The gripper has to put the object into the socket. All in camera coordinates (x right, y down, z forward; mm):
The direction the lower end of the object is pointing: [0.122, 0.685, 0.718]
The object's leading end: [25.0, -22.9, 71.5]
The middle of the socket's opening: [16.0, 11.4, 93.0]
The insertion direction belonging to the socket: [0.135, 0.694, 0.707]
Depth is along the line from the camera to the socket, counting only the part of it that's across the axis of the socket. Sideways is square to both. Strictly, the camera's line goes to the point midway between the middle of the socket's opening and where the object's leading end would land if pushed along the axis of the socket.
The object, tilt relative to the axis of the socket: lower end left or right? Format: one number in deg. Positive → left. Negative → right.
+0.9
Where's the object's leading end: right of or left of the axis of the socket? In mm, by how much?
right, 12.0 mm
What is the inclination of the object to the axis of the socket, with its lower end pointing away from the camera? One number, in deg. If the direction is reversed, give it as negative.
+0.6
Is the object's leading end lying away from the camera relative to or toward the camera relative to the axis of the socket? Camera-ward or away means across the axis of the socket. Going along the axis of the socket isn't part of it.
away
